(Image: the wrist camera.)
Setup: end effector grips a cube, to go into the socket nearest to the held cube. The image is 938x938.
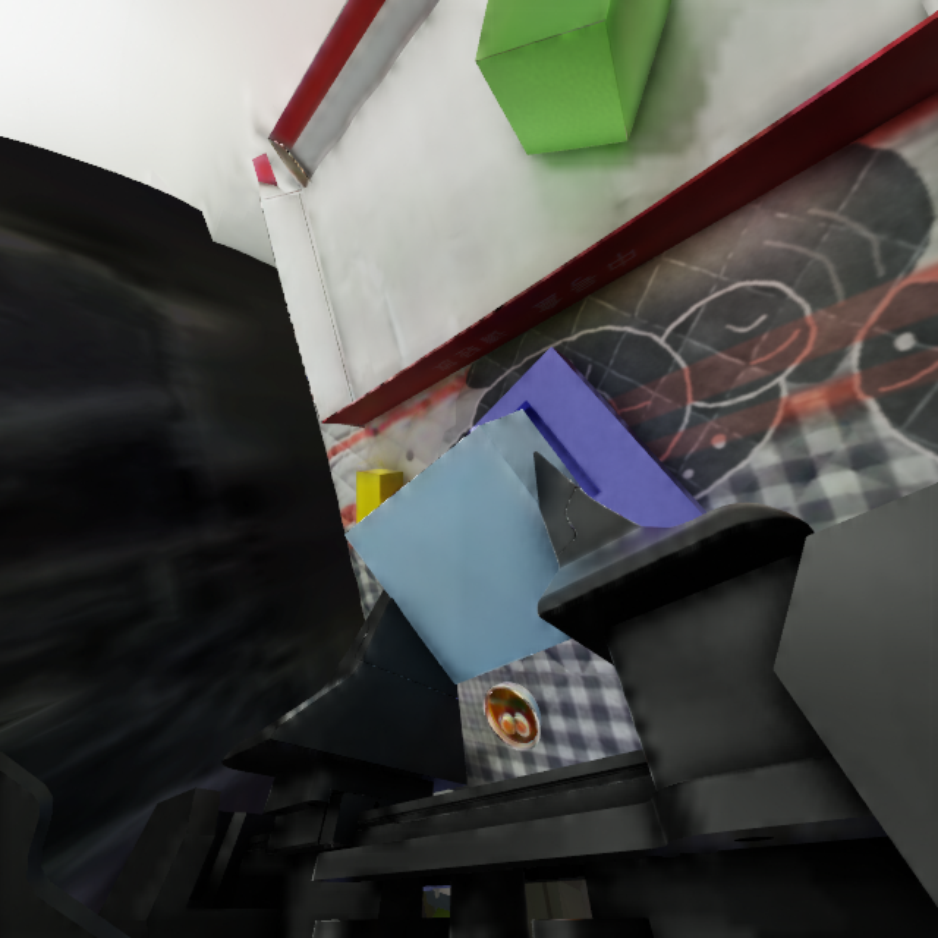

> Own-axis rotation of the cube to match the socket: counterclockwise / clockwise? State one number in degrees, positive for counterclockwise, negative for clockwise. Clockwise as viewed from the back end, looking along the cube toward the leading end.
5
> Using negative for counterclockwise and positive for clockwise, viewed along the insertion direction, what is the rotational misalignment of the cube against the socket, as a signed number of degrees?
+5°
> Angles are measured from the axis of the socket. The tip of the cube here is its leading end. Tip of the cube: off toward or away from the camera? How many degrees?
Away, 10°
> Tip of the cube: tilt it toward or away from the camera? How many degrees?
Toward, 10°
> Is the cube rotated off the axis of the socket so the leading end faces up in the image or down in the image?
Up
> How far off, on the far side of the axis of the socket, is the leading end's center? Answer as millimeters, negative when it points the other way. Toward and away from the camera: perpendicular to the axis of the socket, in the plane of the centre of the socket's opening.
-11.5
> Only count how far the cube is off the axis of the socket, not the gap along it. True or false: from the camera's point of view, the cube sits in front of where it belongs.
True
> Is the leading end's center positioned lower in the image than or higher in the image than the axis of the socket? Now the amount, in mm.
Lower, 10.5 mm
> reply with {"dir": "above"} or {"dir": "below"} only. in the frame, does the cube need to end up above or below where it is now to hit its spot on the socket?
{"dir": "above"}
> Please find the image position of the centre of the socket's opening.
(519,478)
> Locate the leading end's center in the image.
(509,503)
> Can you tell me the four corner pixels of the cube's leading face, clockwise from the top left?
(425,484), (522,408), (609,525), (499,583)
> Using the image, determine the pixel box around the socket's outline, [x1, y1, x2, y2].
[456, 399, 601, 552]
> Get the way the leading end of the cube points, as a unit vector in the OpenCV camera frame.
[0.33, -0.24, 0.91]
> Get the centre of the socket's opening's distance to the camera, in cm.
19.3 cm
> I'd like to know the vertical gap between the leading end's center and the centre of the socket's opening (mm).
42.7 mm
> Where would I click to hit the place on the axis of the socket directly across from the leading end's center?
(482,487)
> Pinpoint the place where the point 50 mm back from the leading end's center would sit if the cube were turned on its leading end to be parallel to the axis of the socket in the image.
(442,527)
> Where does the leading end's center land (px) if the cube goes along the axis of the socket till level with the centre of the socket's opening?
(543,490)
